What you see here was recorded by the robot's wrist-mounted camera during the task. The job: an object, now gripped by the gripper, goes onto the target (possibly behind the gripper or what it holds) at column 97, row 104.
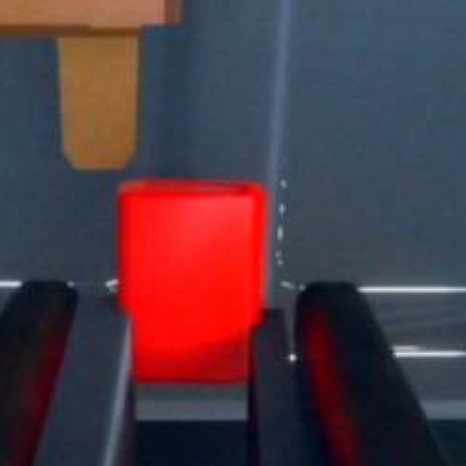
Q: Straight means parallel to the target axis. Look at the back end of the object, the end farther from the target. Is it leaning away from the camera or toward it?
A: Toward it
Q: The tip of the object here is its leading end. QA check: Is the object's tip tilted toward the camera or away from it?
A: The tip is tilted 5° away from the camera.
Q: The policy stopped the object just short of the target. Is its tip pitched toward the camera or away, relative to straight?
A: Its tip is pitched away from the camera.
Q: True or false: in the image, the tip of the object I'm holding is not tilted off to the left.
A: True
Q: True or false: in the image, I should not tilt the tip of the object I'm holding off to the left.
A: False
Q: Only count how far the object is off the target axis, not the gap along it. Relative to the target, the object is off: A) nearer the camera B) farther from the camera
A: B
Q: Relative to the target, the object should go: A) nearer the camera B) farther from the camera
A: A
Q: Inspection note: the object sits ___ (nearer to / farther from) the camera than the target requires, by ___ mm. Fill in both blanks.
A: Farther from, 10 mm
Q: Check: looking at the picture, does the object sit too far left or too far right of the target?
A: Too far right
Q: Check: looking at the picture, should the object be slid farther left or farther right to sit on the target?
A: Farther left
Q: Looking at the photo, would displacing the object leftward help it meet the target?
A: Yes
